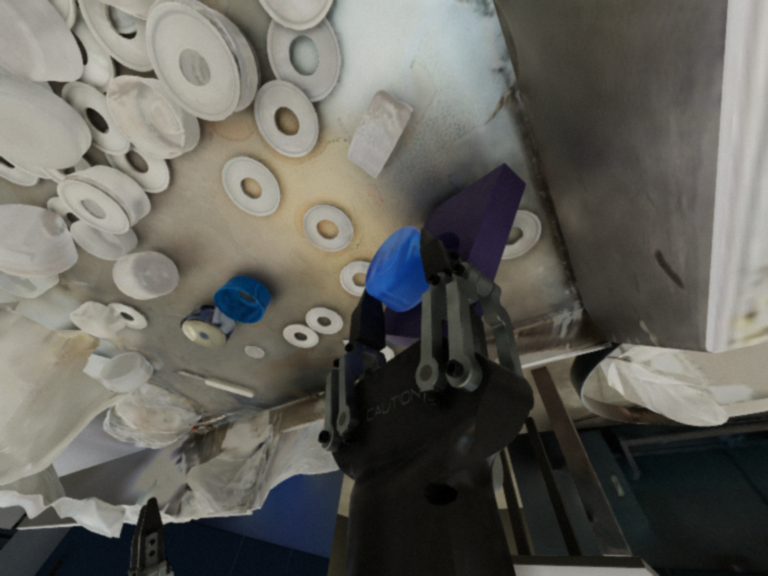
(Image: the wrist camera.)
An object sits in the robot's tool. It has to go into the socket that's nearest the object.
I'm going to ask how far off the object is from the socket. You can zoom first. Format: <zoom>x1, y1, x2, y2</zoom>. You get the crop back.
<zoom>340, 160, 520, 340</zoom>
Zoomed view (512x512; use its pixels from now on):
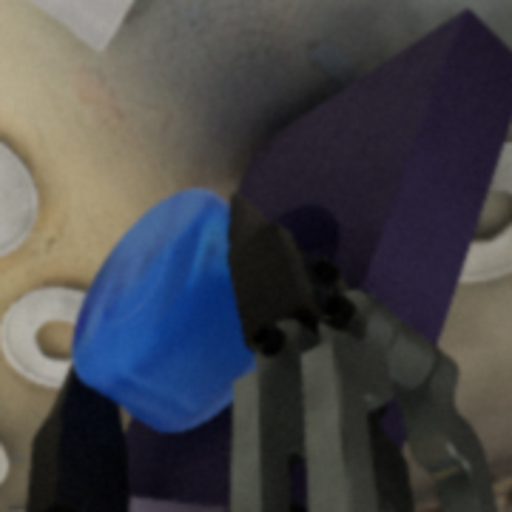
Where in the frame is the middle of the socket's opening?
(251, 302)
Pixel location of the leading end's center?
(209, 330)
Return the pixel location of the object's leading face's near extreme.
(261, 370)
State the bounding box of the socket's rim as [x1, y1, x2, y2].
[179, 203, 338, 403]
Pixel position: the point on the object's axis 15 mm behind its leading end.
(165, 301)
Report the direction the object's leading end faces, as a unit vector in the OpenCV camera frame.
[0.77, 0.47, 0.44]
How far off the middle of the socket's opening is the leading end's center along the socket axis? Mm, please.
5.5 mm
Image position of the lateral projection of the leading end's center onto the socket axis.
(235, 291)
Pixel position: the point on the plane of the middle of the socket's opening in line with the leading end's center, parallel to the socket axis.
(225, 341)
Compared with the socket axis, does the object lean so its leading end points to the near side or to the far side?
Far side
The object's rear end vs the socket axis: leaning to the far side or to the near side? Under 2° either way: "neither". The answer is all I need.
Near side
